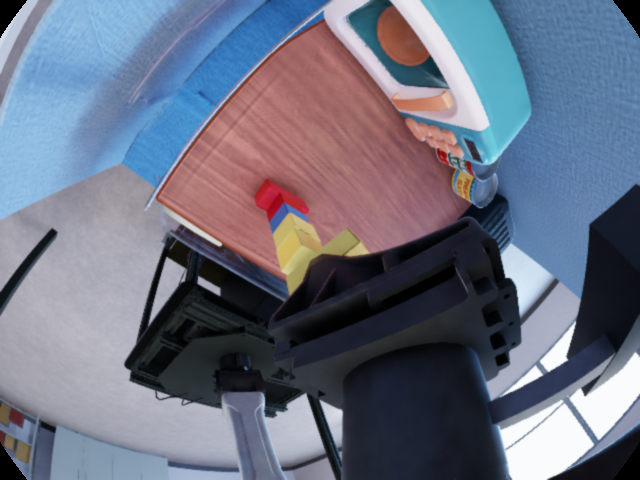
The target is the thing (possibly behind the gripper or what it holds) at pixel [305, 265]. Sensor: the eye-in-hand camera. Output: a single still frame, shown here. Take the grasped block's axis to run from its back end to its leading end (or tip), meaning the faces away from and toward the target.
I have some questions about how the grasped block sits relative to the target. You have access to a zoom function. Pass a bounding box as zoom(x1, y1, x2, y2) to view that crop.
zoom(250, 170, 390, 310)
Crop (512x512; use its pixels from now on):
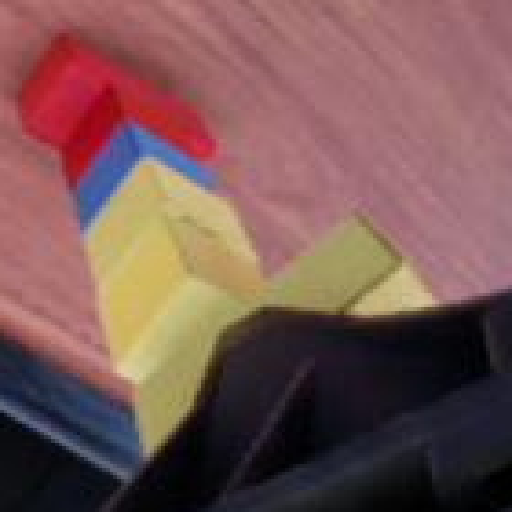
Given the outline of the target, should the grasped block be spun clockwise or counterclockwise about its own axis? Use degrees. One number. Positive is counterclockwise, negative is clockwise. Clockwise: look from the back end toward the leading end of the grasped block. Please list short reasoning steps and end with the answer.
Across its leading end, its midline runs from [171, 432] to [393, 256]
Matched to the target, that would run from [202, 453] to [365, 230]
So it's rolled about 17° clockwise
=> 17
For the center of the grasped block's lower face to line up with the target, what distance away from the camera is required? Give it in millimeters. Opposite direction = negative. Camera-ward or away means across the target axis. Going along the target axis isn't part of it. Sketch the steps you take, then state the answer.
Leading end at [281, 346], target at [203, 350]
Gap along the axis ≈ 10.9 mm
Pushed straight on, it lands at [265, 316]
Its miss has a component of 3.7 px closer to the camera
Scale that way ≈ 3.45 px/mm
Offset = 3.7 / 3.45 = 1.1 mm
=> 1.1
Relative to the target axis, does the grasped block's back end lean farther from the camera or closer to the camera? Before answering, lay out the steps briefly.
If it were straight, the grasped block would be seen about 42° from end-on
It's seen about 31° from end-on
Its back end leans 42 - 31 = 11° closer to the camera, so its leading end points farther from the camera
=> closer
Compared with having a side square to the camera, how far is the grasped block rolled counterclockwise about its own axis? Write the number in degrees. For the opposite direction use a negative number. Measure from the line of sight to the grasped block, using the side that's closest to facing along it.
12
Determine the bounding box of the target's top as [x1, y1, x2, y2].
[112, 273, 292, 417]
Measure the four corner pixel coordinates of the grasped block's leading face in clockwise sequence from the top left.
[127, 390], [355, 207], [428, 302], [212, 471]
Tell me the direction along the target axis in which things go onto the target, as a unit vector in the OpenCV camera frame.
[-0.29, -0.52, 0.80]
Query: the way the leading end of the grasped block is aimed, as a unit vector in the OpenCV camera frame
[-0.22, -0.37, 0.90]
